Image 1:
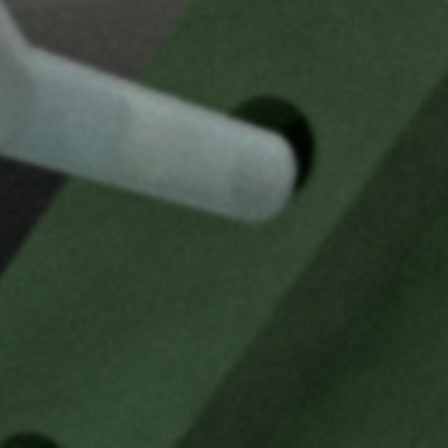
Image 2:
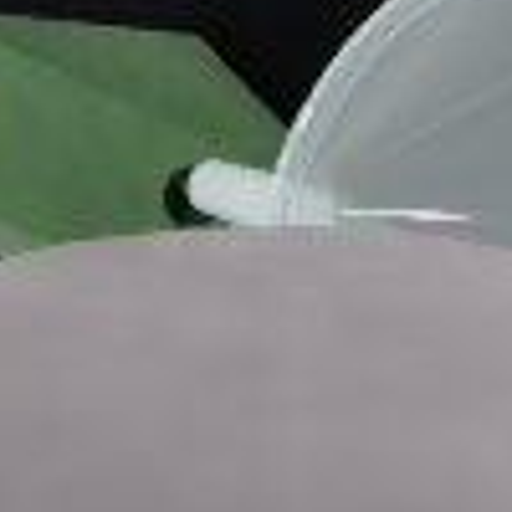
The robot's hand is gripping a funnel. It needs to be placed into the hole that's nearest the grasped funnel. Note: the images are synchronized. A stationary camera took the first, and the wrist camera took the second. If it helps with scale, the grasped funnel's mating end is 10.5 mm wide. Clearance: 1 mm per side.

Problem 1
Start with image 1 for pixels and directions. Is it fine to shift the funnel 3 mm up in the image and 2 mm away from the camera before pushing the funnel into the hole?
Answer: Not yet. Tilt the funnel's back end 5 deg down in the image and 15 deg towards the camera, pivoting on its leading end. Then make that move, and slide it straight in.
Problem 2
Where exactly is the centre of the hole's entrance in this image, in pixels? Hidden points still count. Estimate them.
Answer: (264, 150)
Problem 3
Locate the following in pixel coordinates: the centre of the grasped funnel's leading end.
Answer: (259, 177)
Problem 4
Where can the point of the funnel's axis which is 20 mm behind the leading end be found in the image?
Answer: (137, 139)
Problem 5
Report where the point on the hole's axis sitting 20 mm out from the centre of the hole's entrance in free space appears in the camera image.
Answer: (180, 134)
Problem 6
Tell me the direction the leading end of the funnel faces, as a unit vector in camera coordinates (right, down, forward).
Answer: [0.66, 0.19, 0.73]
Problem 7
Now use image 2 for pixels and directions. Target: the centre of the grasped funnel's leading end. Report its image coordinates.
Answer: (211, 186)
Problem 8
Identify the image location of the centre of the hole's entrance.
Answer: (191, 197)
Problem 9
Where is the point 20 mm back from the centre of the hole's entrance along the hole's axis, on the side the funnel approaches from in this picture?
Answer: (241, 183)
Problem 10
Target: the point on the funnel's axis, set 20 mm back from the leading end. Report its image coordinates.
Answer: (257, 200)
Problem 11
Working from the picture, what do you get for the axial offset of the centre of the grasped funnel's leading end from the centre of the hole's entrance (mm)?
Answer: 3
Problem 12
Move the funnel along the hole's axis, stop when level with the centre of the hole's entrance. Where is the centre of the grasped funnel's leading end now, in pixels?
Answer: (203, 188)
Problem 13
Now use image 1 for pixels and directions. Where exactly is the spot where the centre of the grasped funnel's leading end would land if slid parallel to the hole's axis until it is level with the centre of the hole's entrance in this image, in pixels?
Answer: (271, 179)
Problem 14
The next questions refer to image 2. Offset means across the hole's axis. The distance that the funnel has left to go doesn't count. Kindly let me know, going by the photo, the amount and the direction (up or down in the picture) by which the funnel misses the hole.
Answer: Up, 1 mm
